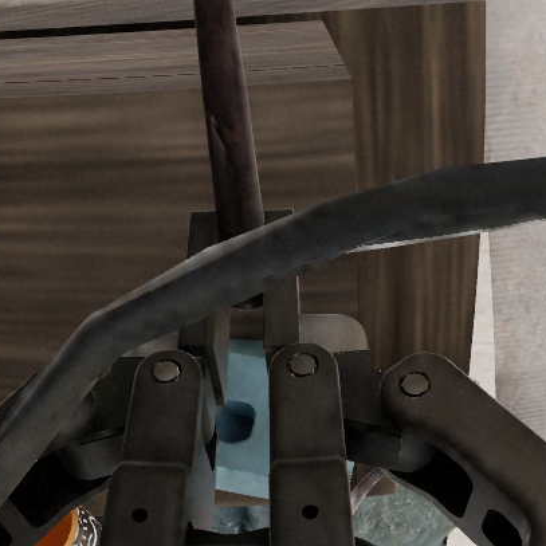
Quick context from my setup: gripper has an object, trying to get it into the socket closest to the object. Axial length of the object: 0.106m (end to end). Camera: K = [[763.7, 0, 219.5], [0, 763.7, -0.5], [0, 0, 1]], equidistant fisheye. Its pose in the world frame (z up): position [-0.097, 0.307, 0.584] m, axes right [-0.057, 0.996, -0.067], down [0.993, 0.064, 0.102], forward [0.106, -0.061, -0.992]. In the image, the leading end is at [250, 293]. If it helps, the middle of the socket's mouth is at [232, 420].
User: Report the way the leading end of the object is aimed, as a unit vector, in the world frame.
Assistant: [0.93, 0.13, -0.36]

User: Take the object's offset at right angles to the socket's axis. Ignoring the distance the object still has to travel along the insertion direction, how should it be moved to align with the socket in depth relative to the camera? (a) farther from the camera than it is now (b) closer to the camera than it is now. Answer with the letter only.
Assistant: a

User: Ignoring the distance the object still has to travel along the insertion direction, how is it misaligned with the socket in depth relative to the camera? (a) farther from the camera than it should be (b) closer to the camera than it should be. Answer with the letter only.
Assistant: b

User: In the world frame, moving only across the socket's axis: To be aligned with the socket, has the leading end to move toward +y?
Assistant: no

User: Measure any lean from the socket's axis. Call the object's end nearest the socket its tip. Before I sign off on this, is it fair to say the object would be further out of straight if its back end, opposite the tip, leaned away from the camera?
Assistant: Yes

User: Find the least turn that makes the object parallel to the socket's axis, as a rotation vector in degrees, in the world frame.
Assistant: [-2, 9, -1]
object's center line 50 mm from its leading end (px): [228, 117]
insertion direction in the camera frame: [0.09, 0.81, 0.58]
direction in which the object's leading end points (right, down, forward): [0.11, 0.89, 0.44]
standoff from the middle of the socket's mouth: 78.2 mm
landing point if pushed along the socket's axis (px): [265, 421]
